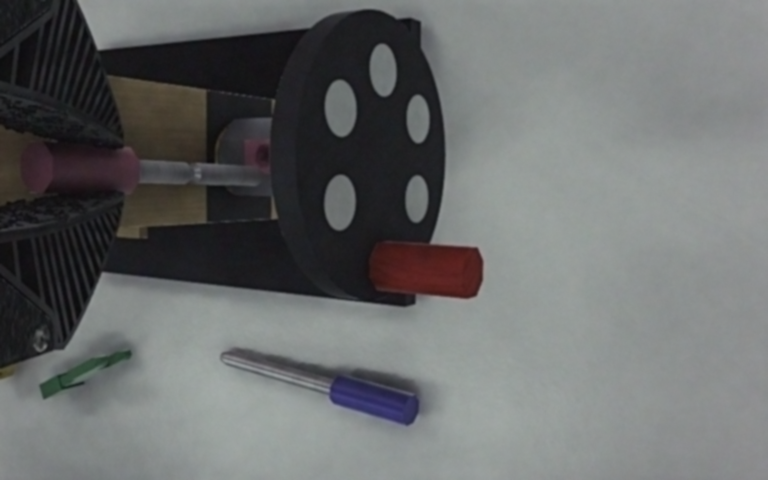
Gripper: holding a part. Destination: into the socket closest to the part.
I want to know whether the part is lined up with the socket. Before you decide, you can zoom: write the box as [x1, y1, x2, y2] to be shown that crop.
[180, 90, 300, 210]
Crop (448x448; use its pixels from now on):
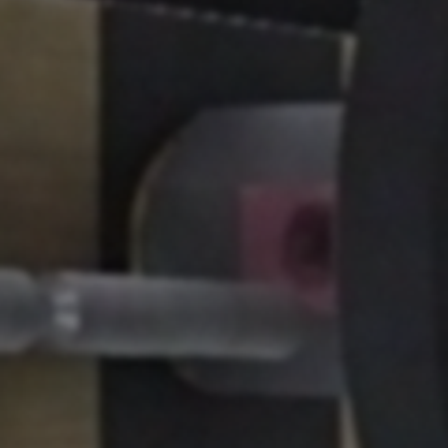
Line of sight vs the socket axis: 40°
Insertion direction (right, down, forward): [0.52, -0.06, 0.85]
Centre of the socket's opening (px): [313, 248]
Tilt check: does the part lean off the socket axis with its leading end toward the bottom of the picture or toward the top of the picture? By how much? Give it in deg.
Down, 1°
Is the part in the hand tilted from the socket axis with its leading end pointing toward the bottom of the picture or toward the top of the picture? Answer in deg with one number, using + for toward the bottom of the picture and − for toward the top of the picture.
+1
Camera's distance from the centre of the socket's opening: 25.7 cm
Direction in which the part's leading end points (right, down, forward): [0.51, -0.04, 0.86]
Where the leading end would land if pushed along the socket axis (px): [328, 322]
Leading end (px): [306, 322]
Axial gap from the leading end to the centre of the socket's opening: 3 mm
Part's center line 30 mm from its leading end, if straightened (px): [52, 319]
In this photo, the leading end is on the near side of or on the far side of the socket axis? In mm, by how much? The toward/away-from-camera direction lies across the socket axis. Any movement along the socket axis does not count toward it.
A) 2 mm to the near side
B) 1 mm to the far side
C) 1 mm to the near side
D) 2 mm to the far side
A
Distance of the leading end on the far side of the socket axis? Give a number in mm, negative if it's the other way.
-2
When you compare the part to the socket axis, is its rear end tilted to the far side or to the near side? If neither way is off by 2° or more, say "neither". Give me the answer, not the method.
neither
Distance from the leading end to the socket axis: 7 mm
